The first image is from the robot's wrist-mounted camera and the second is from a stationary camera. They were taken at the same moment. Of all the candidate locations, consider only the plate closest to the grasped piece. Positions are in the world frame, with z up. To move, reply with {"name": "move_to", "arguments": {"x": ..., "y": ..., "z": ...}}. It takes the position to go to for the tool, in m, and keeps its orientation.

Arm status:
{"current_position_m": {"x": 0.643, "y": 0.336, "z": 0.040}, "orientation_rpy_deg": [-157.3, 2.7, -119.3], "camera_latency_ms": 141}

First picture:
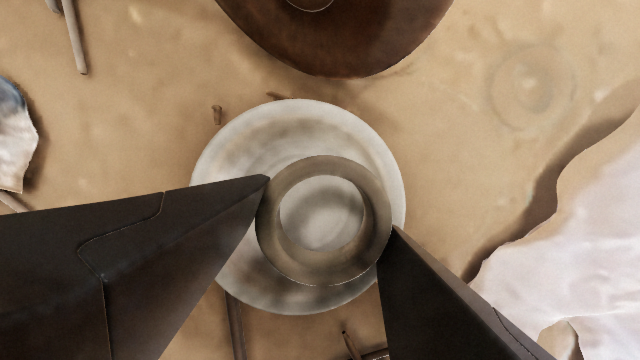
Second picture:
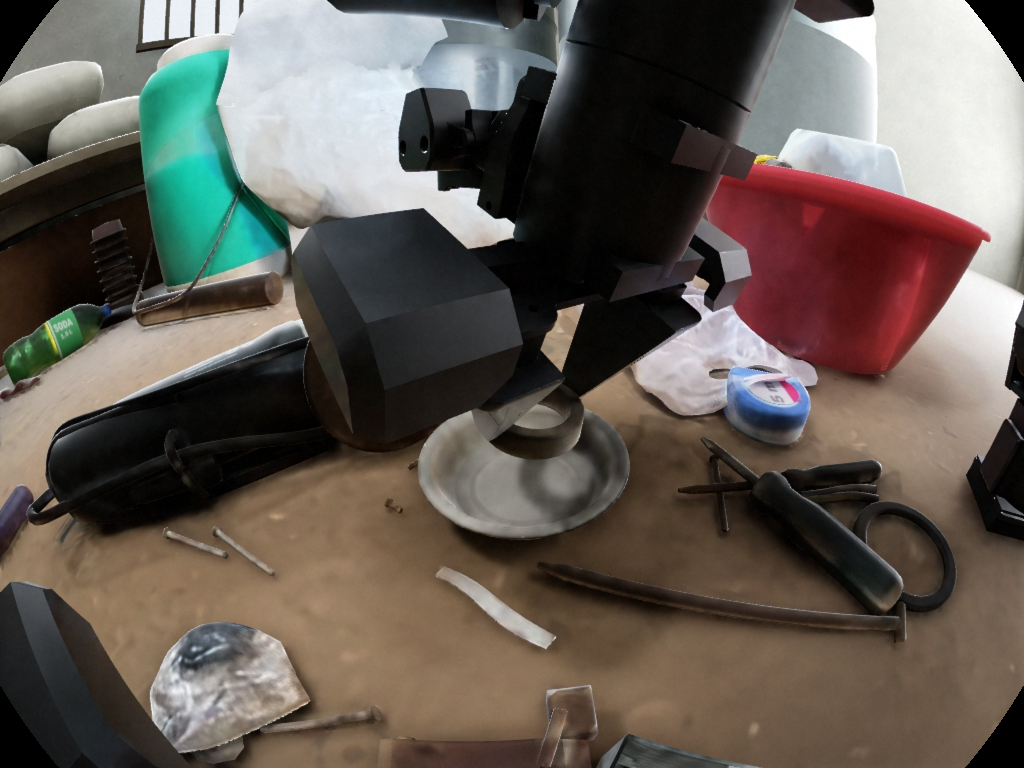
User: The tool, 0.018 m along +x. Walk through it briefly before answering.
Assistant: Now at {"x": 0.643, "y": 0.336, "z": 0.040}
Move by {"x": 0.018, "y": 0.000, "z": 0.000}
x: 0.643 + 0.018 = 0.661
y: 0.336 + 0.000 = 0.336
z: 0.040 + 0.000 = 0.040
Final answer: {"name": "move_to", "arguments": {"x": 0.661, "y": 0.336, "z": 0.040}}
